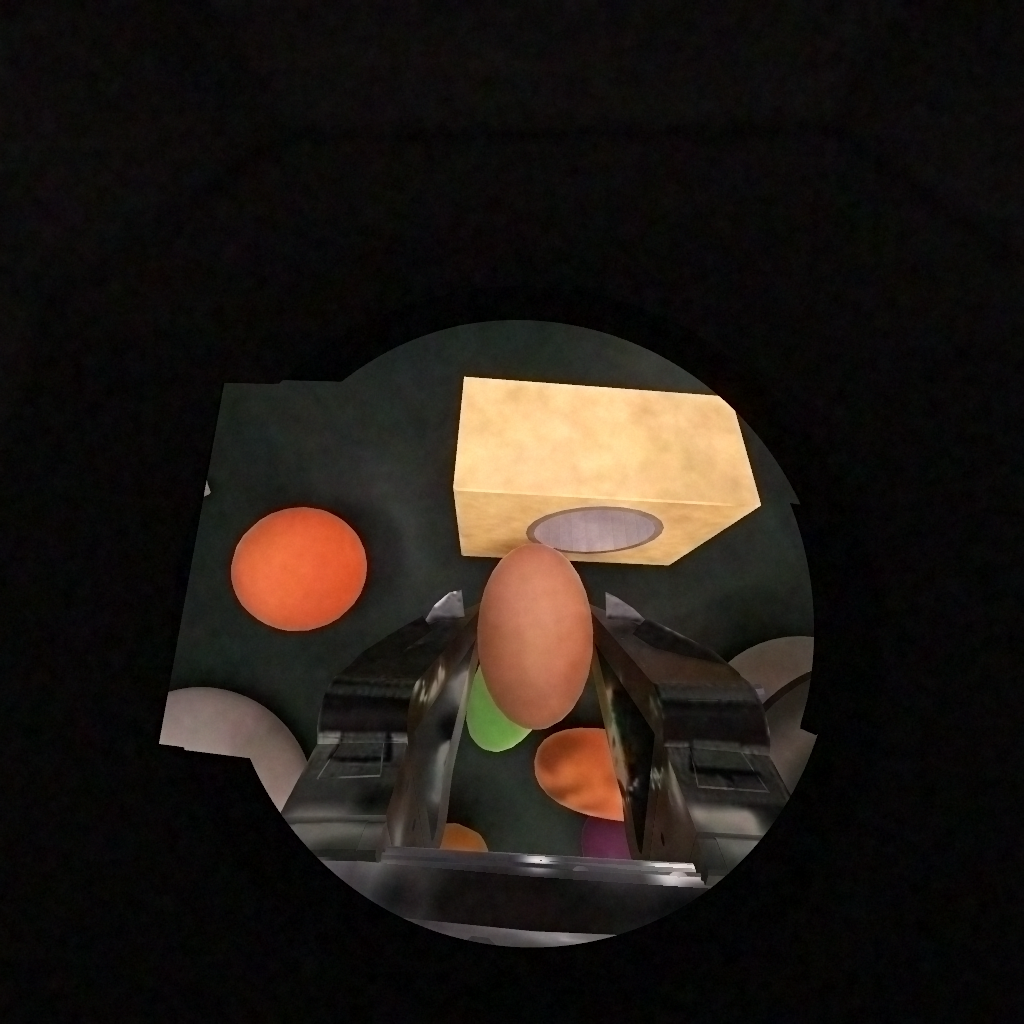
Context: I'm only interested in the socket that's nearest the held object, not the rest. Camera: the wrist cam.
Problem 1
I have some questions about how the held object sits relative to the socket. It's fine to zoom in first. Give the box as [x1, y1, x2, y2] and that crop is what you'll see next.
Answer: [360, 380, 730, 750]
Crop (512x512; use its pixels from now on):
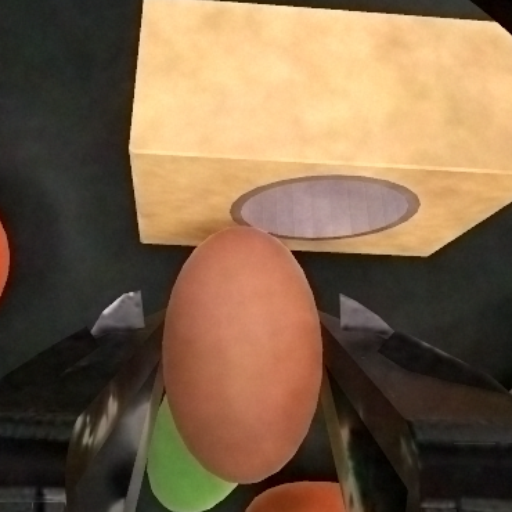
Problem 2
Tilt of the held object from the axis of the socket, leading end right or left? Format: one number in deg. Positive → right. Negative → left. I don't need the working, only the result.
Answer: 0
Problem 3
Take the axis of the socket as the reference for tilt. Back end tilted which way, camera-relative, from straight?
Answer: Away from the camera.
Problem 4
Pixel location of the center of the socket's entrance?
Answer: [322, 212]
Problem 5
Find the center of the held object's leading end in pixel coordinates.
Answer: [242, 226]
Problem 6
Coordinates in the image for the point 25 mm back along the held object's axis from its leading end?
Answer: [242, 321]
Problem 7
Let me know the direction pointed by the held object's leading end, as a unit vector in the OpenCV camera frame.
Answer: [0.01, -0.95, 0.30]
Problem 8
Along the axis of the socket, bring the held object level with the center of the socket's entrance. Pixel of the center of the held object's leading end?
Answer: [242, 213]
